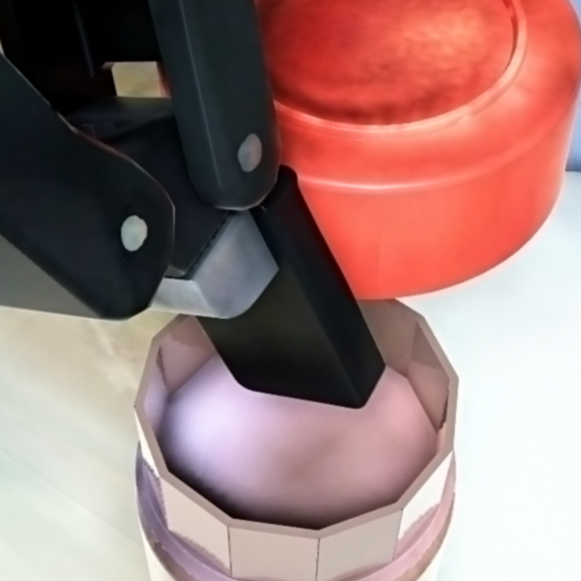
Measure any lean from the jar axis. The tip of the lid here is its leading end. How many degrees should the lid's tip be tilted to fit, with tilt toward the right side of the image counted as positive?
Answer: -1.9°

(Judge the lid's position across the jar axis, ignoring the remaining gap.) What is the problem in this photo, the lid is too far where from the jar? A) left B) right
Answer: B

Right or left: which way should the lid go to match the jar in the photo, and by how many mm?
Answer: Left, 7 mm

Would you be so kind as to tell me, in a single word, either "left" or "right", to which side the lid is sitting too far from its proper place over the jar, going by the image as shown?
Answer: right

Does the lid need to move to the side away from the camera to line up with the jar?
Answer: No

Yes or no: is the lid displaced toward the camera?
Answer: No
